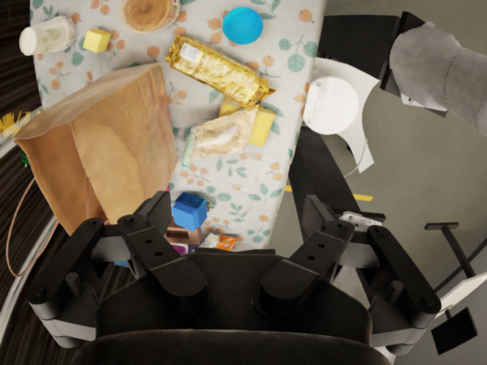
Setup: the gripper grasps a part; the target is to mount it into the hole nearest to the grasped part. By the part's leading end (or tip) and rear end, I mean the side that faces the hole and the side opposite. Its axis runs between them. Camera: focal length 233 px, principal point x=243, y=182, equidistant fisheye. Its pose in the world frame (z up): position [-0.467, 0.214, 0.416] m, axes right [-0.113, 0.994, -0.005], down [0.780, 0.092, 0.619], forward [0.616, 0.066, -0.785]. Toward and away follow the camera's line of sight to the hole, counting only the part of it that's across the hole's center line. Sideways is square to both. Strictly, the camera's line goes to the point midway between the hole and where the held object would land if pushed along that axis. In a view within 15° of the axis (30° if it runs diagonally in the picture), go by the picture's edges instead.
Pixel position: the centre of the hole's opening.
x=176, y=234
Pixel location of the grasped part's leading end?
x=173, y=246
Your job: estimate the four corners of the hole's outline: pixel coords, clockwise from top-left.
x=164, y=229, x=187, y=231, x=189, y=238, x=166, y=237
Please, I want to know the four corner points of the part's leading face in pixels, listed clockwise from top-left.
x=160, y=242, x=184, y=246, x=186, y=249, x=164, y=245
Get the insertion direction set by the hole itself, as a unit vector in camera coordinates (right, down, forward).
[0.00, -0.62, 0.79]
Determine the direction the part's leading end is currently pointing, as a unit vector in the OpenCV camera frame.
[0.11, -0.87, 0.47]
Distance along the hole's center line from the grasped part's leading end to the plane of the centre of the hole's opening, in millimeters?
Can't tell exactly at this size: roughly 5 to 69 mm. A closer look would help.
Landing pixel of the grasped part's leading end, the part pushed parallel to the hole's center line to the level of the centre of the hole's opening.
x=176, y=235
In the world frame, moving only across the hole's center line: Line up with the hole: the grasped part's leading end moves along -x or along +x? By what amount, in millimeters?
Hard to tell from this view: probably between 20 mm -x and 2 mm -x. I'd look again from closer, or from another side.
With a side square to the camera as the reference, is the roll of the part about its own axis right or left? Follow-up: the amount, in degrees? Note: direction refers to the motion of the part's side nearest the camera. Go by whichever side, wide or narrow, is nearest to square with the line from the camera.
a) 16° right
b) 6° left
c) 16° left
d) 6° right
c
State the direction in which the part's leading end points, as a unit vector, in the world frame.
[-0.40, 0.06, -0.91]
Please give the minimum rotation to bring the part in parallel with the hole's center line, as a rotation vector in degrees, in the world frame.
[-3, -24, 0]
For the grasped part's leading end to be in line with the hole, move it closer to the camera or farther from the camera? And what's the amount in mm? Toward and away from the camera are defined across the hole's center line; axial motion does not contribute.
Can't tell exactly from this view: probably between 16 mm closer and 2 mm farther. A closer look or another angle would help.
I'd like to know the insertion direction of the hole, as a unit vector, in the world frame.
[0.00, 0.00, -1.00]
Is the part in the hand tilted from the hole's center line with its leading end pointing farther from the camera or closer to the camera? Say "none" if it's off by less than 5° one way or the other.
closer
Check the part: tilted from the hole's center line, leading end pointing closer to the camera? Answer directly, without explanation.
yes
